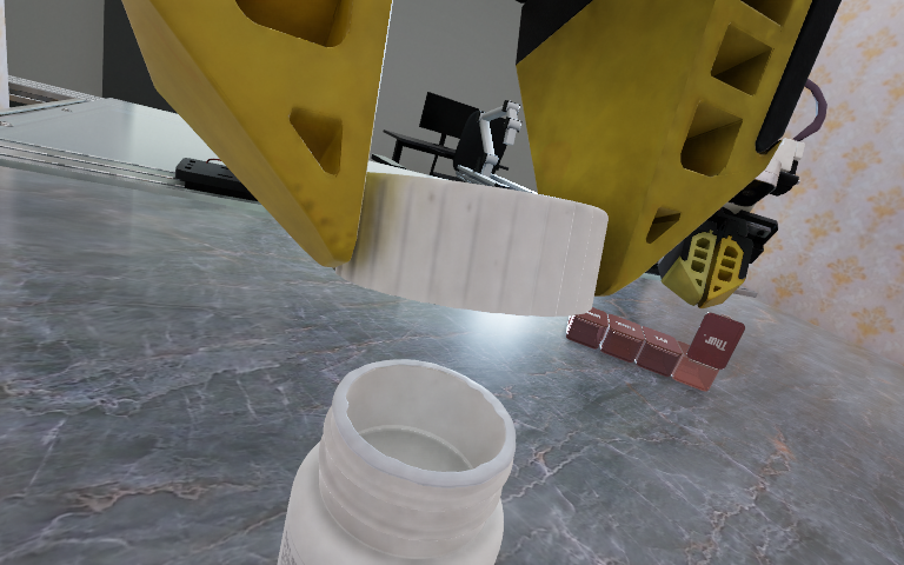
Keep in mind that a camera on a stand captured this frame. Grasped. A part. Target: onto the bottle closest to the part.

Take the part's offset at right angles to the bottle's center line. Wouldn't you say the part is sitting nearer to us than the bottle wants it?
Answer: Yes
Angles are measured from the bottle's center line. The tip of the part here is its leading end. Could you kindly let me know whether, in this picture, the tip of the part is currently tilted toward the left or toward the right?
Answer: The tip is tilted toward the right.
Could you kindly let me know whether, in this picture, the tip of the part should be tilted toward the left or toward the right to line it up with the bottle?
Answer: The tip should be tilted toward the left.
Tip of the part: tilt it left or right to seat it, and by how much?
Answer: Left by 9°
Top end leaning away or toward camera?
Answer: away
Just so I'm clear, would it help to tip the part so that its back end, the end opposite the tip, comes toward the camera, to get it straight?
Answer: Yes
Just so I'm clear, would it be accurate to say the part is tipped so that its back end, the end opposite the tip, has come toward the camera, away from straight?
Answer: No
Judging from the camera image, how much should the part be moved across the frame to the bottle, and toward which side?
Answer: 0.9 mm toward the right
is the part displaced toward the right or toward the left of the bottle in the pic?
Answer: toward the left
